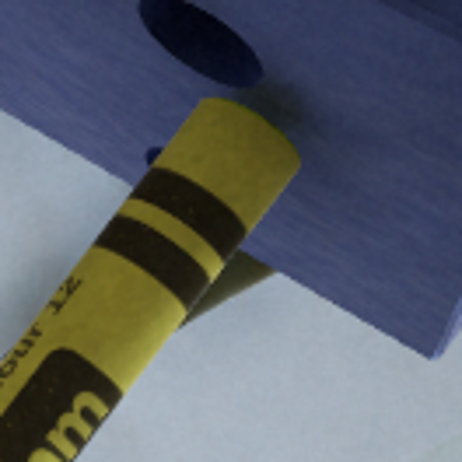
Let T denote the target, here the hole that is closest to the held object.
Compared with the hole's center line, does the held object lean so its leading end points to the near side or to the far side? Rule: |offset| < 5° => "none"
none

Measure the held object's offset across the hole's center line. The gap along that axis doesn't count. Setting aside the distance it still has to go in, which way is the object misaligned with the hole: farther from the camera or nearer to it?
Farther
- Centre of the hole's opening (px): [200, 42]
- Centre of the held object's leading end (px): [252, 130]
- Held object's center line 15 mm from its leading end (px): [117, 307]
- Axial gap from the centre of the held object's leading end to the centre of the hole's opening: 2.2 mm
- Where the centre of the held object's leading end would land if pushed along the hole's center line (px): [271, 104]
